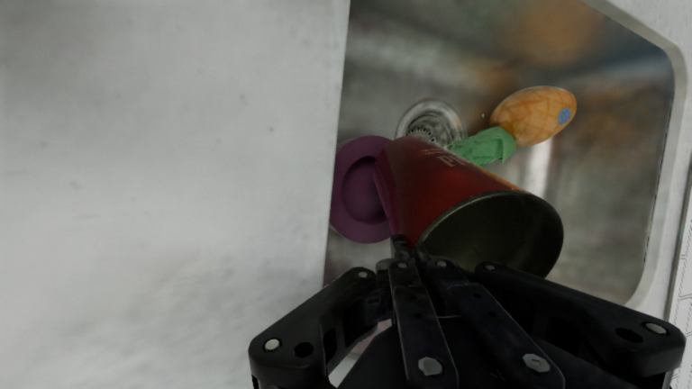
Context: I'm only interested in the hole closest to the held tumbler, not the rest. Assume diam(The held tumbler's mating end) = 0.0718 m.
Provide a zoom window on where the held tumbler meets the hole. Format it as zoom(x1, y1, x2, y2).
zoom(260, 40, 590, 370)
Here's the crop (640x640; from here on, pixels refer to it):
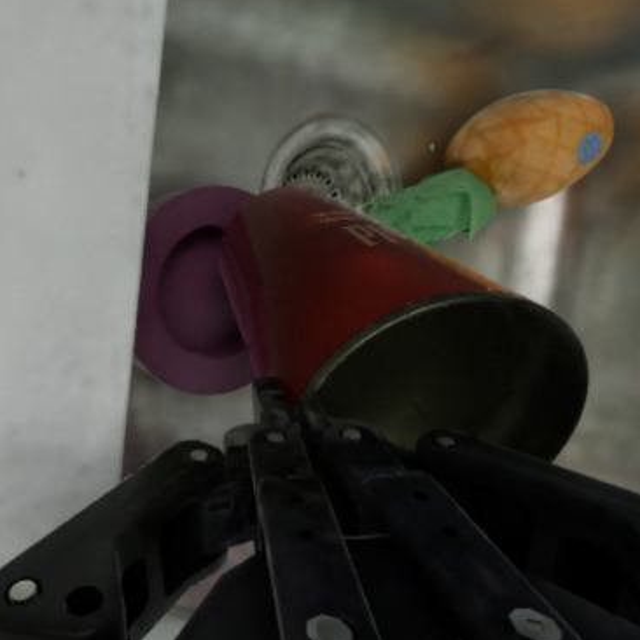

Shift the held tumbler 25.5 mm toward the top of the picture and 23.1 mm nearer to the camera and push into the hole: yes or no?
No. That move goes the wrong way. Tilt the held tumbler's rear end 22.3 deg toward the top of the picture and 13.5 deg further from the camera, pivoting on its leading end. Shift the held tumbler 25.5 mm toward the bottom of the picture and 23.1 mm nearer to the camera. Then slide it straight in.

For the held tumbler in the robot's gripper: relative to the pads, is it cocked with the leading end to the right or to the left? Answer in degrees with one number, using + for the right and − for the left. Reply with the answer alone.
-6.6
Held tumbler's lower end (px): [283, 249]
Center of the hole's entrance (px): [219, 292]
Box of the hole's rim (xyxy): [156, 223, 276, 358]
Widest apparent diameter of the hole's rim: 136 px
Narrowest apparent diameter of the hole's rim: 119 px
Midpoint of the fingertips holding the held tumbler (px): [276, 403]
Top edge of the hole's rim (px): [226, 224]
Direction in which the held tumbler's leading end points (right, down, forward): [-0.12, -0.45, 0.88]
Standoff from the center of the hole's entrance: 21.5 mm
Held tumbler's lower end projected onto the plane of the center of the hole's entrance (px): [260, 249]
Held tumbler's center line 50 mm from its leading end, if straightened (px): [351, 251]
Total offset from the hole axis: 34.5 mm
